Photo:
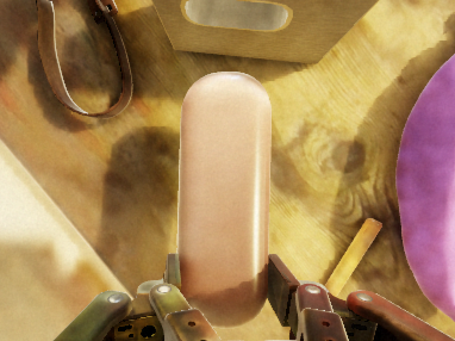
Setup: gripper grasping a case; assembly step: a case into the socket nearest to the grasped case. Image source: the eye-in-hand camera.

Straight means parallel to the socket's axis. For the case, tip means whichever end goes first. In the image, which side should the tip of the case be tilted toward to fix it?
Right
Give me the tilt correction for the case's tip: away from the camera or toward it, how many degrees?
Toward the camera, 15°
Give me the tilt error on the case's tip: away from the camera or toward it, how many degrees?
Away from the camera, 15°
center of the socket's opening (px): (235, 15)
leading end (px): (226, 78)
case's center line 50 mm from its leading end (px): (224, 165)
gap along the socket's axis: 30.8 mm
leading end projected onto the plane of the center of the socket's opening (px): (235, 16)
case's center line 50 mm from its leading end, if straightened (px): (213, 166)
